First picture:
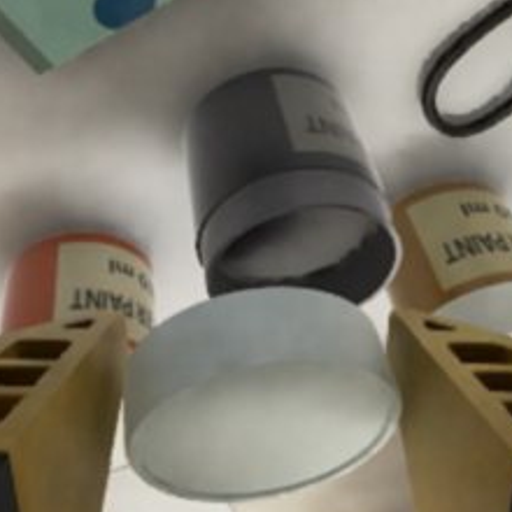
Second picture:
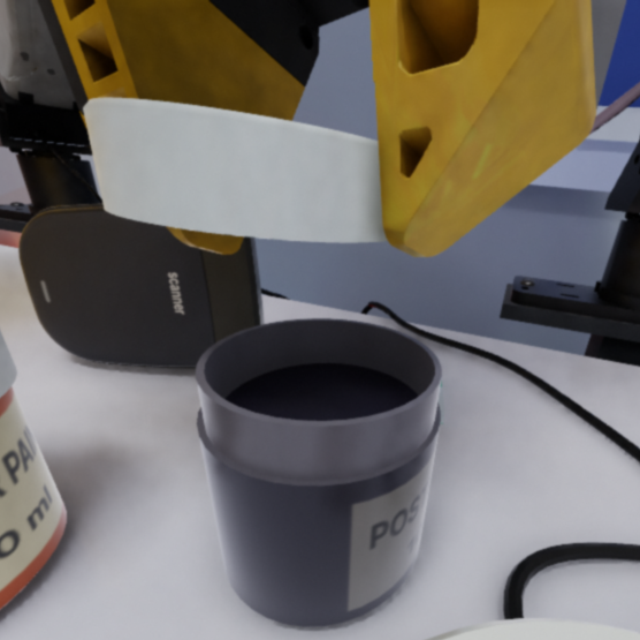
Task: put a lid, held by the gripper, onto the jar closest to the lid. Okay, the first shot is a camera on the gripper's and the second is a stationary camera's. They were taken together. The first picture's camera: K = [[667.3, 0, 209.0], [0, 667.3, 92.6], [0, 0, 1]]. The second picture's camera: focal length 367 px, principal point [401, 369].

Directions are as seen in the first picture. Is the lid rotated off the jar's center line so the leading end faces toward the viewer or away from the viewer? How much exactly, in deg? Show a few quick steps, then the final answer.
If it were straight, the lid would be seen about 61° from end-on
It's seen about 59° from end-on
Its rear end leans 61 - 59 = 2° toward the viewer, so its leading end points away from the viewer
So: Away, 2°

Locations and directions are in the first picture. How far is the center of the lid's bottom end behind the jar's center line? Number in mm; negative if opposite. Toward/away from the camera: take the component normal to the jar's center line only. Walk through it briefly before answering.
The first picture: leading end at [252, 367], jar at [303, 272]
The second picture: leading end at [272, 222], jar at [326, 357]
Let g be the gap along the axis, d the offset away from the first picture's camera, and s the offset to the right in the first picture
s ≈ -16.2 mm
In the first picture it looks 16.1 mm out along the axis: 0.82 g + 0.57 d + 0.03 s = 16.1
In the second picture it looks 27.5 mm out along the axis: 0.9 g - 0.36 d - 0.23 s = 27.5
Solving: g = 24.2 mm, d = -5.7 mm
So: -5.7

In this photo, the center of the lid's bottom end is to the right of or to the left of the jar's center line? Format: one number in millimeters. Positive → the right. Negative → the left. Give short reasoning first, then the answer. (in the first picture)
Leading end at [252, 367], jar at [303, 272]
Gap along the axis ≈ 24.2 mm
Pushed straight on, it lands at [235, 272]
Its miss has a component of 66.9 px to the left
Scale that way ≈ 4.14 px/mm
Offset = 66.9 / 4.14 = 16.2 mm
So: -16.2

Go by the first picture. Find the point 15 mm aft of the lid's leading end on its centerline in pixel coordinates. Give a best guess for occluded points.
[265, 438]

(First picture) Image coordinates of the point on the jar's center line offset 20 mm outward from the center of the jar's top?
[324, 346]

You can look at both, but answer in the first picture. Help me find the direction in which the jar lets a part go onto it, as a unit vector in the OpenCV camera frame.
[-0.12, -0.61, 0.78]

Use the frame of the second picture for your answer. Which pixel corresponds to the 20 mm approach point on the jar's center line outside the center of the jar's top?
[326, 259]

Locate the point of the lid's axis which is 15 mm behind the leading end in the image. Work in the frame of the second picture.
[269, 137]

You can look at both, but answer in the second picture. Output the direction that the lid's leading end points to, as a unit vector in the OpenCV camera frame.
[-0.11, 0.90, 0.42]

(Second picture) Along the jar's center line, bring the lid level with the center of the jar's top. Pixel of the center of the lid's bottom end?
[279, 333]

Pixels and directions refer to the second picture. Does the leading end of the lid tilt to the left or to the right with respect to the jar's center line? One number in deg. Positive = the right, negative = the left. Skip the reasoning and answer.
-1

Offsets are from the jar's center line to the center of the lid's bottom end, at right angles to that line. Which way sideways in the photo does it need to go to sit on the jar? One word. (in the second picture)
right

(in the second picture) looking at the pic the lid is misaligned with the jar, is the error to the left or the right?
to the left
